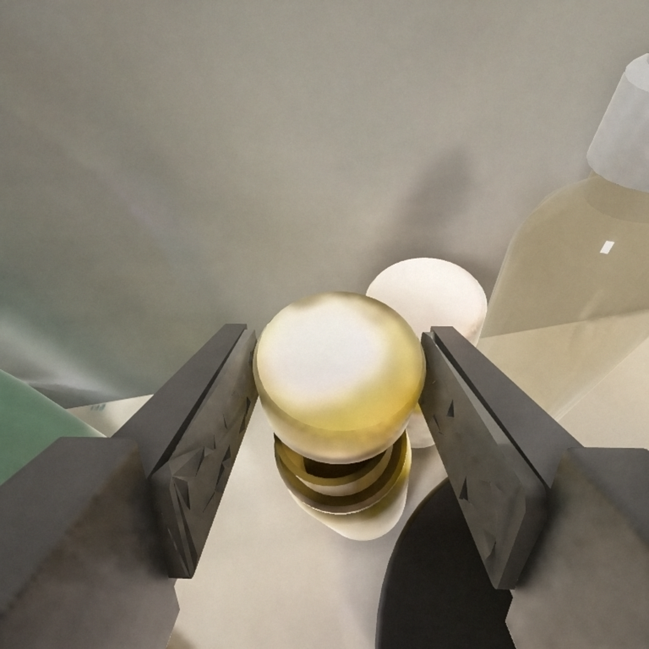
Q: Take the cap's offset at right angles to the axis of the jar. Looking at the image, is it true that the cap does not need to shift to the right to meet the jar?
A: Yes
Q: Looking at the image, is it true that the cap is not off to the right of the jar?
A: No
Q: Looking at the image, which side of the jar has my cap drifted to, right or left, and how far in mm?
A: Right, 4 mm
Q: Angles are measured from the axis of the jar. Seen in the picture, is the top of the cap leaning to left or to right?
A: right
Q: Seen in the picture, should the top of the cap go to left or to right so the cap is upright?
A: left
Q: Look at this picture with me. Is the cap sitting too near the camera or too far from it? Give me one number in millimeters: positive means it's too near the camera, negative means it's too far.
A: -4 mm
